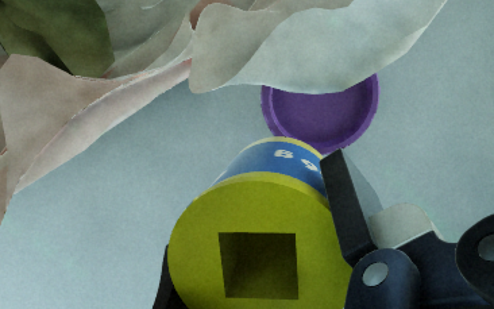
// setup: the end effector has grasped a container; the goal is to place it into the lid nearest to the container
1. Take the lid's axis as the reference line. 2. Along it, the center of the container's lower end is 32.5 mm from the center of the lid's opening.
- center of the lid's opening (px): (321, 97)
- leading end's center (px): (279, 185)
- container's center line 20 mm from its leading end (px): (274, 215)
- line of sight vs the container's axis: 28°
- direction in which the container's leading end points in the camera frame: [0.13, -0.32, 0.94]
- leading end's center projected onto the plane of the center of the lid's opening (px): (269, 156)
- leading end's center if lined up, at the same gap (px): (342, 114)

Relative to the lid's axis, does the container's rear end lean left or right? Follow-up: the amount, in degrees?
left, 12°

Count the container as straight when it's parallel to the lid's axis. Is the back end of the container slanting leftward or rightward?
It slants leftward.

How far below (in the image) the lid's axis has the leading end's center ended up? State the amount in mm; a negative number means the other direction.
25

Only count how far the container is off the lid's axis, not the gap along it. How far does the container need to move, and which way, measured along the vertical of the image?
25 mm toward the top

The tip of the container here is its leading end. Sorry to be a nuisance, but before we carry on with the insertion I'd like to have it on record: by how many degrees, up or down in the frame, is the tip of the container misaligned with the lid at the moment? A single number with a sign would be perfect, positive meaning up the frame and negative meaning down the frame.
+5°
